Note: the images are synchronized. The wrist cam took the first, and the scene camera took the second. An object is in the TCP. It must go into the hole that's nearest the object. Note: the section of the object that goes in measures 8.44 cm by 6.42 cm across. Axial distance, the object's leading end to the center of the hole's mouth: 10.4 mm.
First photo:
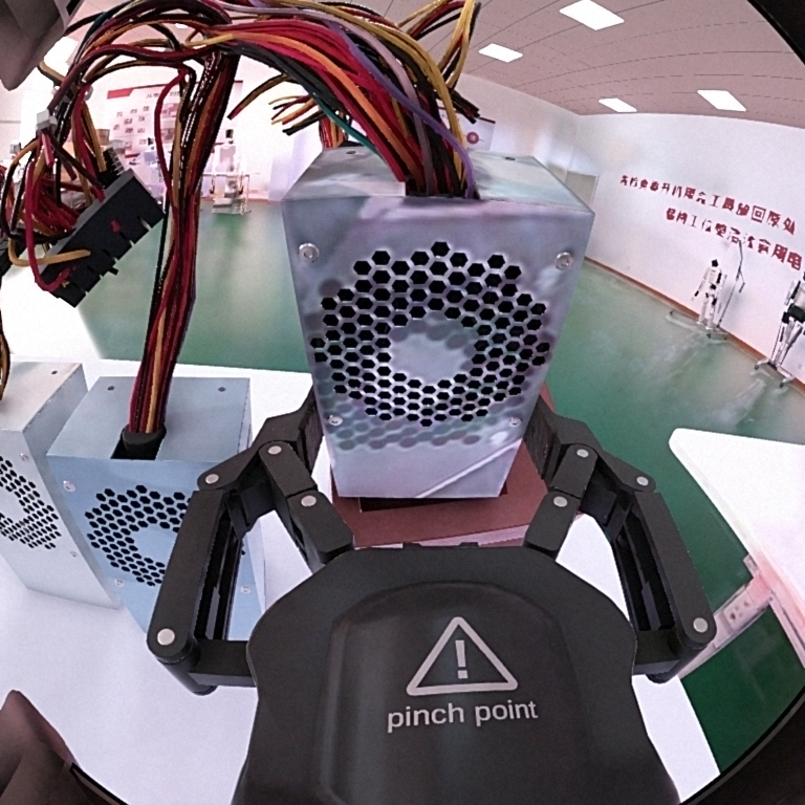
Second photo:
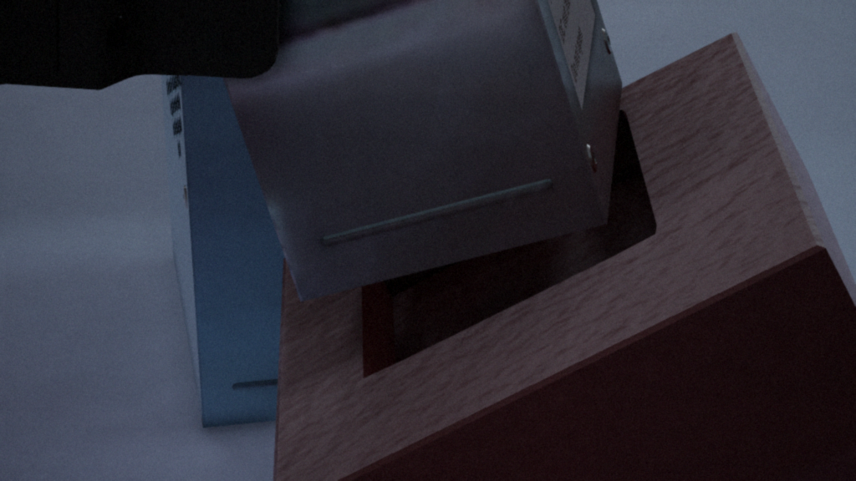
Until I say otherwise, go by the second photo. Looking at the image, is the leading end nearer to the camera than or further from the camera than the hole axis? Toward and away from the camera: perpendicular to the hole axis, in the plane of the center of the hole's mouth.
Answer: further
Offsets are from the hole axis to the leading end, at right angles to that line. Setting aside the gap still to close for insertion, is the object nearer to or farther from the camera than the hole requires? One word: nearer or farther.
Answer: farther
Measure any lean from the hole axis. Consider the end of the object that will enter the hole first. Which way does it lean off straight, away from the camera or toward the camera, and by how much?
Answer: Away from the camera, 2.1°
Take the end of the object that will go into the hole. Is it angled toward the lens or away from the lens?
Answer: Away from the lens
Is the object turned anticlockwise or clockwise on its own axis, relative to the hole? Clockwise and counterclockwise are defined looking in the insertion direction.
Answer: clockwise
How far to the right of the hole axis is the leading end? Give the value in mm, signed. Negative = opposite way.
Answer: -1
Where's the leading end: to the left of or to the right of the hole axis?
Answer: left
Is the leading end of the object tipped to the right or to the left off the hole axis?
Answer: left
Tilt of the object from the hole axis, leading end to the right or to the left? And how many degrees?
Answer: left, 9.9°
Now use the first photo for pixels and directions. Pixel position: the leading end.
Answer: (418, 447)
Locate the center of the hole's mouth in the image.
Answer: (427, 451)
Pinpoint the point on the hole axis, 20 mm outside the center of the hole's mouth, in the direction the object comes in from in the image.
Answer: (430, 436)
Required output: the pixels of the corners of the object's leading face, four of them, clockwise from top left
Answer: (349, 404), (483, 405), (498, 496), (338, 496)
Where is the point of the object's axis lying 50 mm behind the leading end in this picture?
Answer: (422, 385)
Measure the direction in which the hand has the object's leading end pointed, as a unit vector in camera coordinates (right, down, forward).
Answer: [-0.01, 0.67, 0.75]
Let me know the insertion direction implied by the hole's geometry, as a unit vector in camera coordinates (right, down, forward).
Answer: [-0.02, 0.52, 0.85]
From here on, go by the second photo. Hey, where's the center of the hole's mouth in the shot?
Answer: (500, 236)
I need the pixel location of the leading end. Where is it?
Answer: (468, 188)
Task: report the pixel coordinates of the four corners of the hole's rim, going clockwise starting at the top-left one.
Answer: (360, 238), (624, 107), (659, 233), (363, 379)
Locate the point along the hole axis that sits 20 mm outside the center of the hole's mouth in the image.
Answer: (456, 155)
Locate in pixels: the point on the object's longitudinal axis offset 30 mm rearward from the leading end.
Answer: (426, 57)
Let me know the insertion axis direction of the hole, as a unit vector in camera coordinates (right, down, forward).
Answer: [0.46, 0.84, 0.30]
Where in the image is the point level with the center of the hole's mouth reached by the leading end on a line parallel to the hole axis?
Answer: (491, 230)
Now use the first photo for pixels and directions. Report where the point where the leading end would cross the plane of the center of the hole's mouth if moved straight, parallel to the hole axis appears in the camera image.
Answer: (417, 455)
